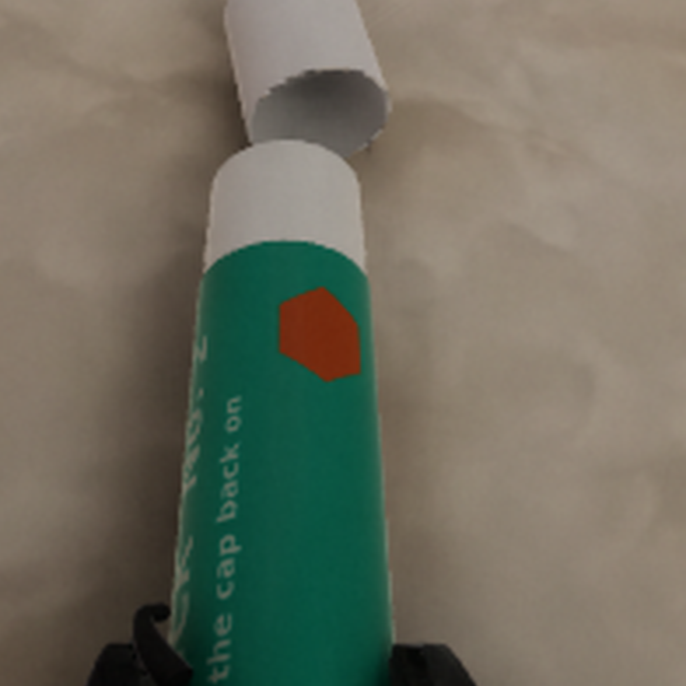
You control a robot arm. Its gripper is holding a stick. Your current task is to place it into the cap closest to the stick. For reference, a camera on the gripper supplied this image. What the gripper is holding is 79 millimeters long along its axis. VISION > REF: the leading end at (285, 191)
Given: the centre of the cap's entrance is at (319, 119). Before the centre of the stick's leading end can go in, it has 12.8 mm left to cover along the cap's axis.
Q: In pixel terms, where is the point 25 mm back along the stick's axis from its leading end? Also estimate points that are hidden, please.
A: (284, 366)

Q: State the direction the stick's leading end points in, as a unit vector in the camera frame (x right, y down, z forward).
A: [-0.02, -0.69, 0.72]

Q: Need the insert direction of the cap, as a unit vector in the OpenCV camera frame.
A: [-0.21, -0.75, 0.63]

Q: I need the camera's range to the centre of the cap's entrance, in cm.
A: 13.7 cm

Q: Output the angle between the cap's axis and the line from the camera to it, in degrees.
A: 49°

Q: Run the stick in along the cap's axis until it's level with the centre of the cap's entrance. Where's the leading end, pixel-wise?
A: (267, 114)

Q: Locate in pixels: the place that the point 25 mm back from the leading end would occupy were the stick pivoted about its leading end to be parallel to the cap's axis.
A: (329, 374)

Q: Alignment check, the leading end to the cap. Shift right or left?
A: right

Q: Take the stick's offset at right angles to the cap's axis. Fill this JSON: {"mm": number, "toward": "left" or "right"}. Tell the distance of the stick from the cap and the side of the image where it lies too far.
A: {"mm": 6.4, "toward": "left"}

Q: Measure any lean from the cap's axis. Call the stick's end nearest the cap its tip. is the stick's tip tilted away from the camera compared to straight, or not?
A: yes

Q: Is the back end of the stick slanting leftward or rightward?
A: It slants leftward.

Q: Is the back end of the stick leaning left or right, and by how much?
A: Left, 10°

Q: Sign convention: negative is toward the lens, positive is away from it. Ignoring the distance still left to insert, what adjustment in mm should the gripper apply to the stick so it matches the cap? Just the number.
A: 3.6

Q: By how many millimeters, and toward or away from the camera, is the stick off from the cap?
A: 3.6 mm toward the camera.
